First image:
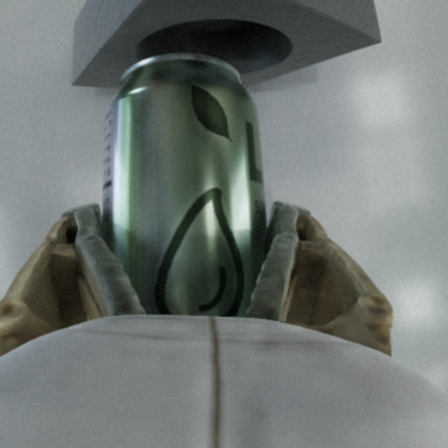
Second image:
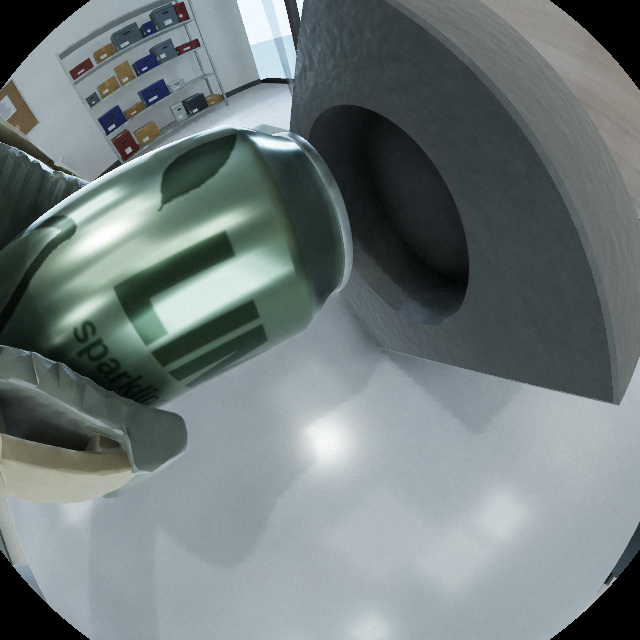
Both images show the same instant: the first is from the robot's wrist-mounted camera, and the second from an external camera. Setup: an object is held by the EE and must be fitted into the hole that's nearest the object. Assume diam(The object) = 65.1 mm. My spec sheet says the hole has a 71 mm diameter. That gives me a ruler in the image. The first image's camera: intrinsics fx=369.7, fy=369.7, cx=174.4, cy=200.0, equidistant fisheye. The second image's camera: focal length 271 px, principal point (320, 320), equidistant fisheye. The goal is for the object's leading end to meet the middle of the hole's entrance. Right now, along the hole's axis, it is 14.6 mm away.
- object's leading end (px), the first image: (180, 83)
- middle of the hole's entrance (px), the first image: (214, 53)
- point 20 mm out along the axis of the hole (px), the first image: (216, 95)
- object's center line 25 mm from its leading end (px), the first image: (182, 136)
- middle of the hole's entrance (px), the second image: (371, 223)
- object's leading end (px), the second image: (302, 214)
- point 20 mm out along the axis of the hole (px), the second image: (314, 254)
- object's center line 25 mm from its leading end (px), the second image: (226, 244)
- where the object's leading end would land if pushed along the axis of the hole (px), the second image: (340, 195)
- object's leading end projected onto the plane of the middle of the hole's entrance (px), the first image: (179, 53)
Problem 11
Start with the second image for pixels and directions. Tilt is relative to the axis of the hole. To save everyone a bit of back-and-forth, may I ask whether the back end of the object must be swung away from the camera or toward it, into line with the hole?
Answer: Away
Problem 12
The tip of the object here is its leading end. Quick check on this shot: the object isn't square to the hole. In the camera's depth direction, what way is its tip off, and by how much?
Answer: Away from the camera, 8°
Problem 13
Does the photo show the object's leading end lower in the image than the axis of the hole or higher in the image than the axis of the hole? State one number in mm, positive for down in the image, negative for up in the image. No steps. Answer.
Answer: -12.1
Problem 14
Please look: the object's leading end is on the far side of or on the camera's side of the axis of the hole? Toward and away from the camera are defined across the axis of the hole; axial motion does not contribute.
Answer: far side
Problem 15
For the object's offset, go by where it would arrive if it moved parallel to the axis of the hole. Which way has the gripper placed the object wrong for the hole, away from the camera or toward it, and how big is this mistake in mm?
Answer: Away from the camera, 10.1 mm.
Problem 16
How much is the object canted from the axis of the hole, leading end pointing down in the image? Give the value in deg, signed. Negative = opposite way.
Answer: +7
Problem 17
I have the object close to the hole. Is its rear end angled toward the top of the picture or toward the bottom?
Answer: Top
